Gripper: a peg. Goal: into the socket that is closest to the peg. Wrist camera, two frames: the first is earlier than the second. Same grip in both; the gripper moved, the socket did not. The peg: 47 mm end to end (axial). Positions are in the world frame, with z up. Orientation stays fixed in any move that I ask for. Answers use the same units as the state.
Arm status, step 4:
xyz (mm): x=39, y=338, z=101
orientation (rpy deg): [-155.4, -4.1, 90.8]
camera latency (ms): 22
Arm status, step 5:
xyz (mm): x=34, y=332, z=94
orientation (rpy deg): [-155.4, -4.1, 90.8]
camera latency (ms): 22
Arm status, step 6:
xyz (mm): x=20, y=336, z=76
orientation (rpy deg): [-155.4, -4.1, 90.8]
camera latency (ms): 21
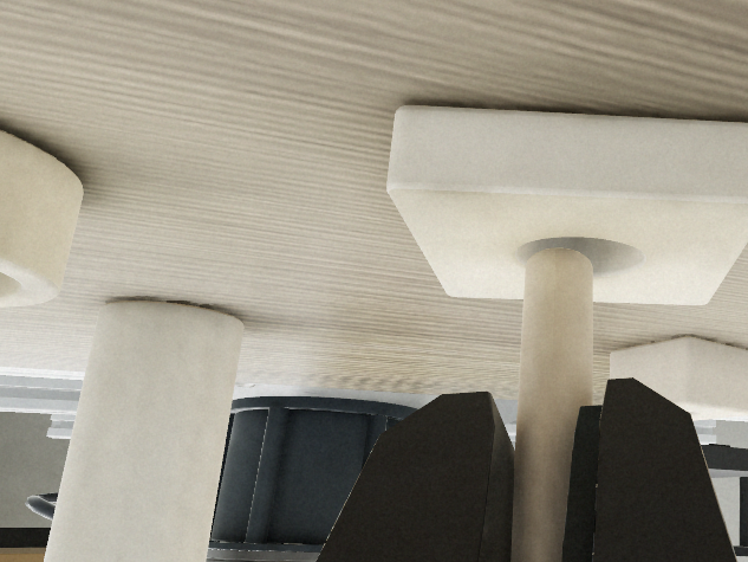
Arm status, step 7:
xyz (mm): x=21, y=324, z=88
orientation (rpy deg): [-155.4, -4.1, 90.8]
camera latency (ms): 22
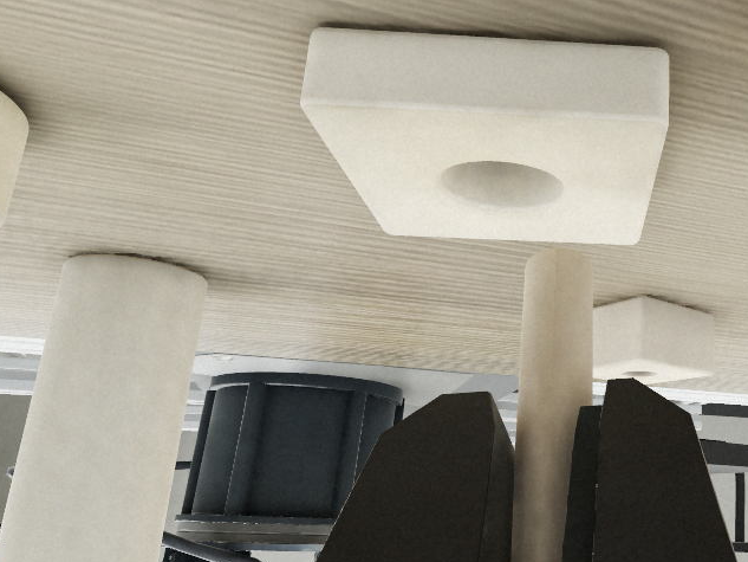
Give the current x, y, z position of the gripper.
x=21, y=324, z=88
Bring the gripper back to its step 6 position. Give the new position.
x=20, y=336, z=76
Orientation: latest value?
[-155.4, -4.1, 90.8]
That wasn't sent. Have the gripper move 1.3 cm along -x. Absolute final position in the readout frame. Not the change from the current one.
x=8, y=324, z=88
